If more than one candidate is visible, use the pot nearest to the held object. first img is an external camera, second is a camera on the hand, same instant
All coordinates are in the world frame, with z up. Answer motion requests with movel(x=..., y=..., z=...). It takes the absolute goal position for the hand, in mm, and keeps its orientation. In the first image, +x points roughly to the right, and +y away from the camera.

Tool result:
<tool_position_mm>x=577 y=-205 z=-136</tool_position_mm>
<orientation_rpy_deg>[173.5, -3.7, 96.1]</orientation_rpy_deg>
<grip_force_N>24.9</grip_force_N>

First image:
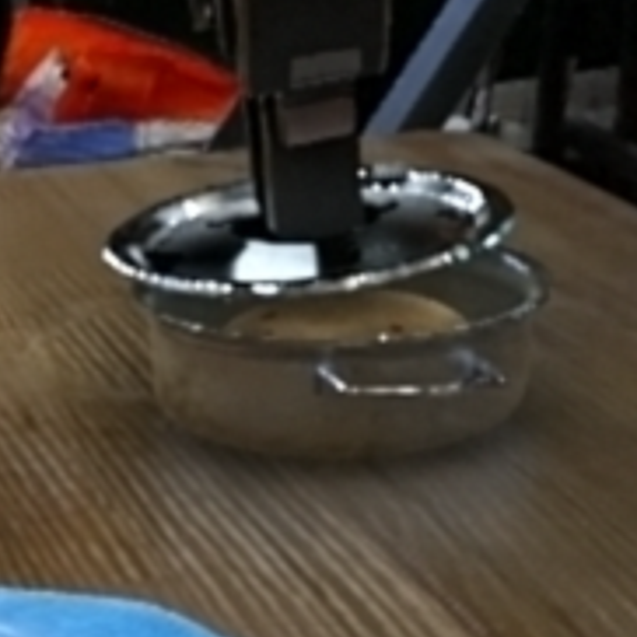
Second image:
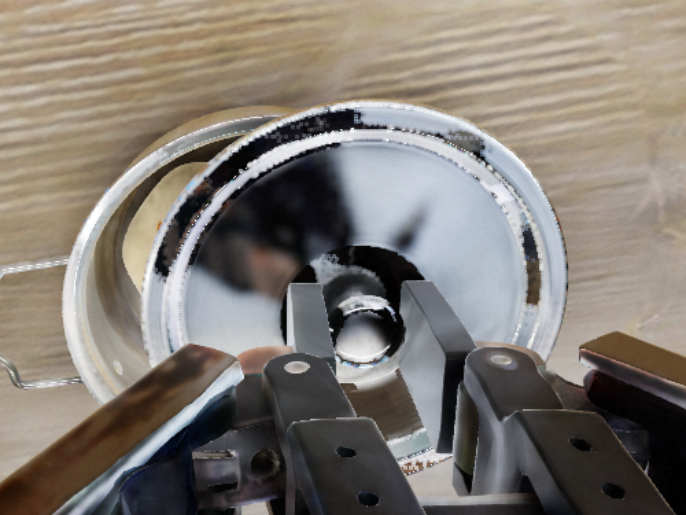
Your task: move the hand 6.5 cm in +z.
movel(x=577, y=-205, z=-71)
